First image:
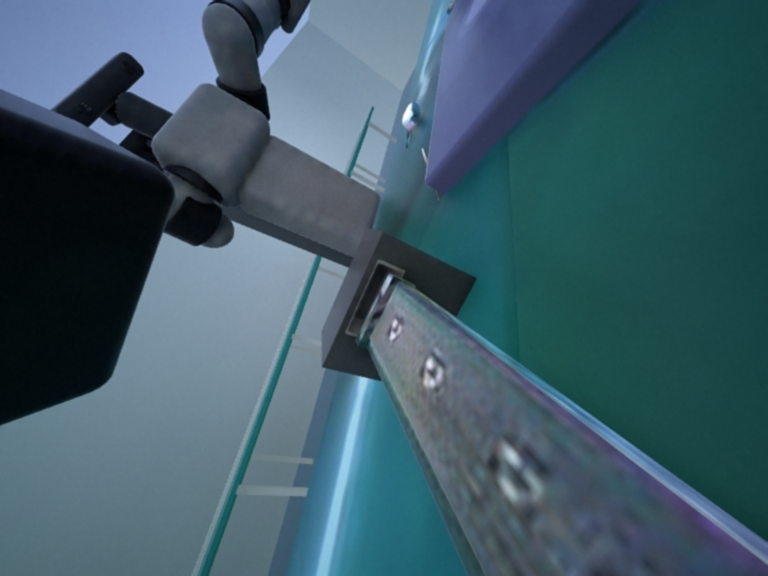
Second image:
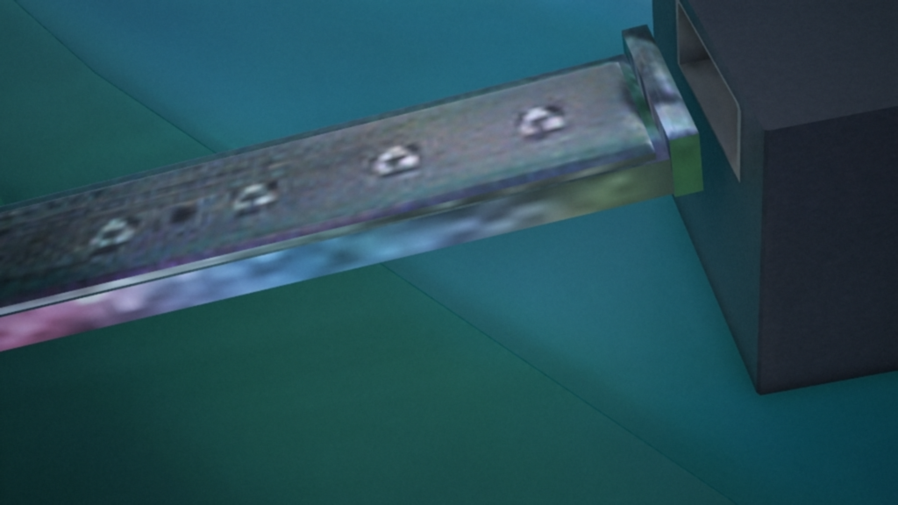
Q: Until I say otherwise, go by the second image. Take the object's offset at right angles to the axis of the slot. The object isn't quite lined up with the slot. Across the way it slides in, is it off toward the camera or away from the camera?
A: away
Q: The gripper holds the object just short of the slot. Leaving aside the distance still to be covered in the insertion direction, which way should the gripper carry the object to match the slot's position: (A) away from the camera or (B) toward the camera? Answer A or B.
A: B
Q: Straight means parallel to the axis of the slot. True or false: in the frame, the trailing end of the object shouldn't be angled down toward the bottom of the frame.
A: True
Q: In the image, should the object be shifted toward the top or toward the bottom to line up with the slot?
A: Toward the top
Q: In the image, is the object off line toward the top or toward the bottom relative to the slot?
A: Toward the bottom
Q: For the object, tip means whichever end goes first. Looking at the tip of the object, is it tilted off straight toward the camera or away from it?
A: Toward
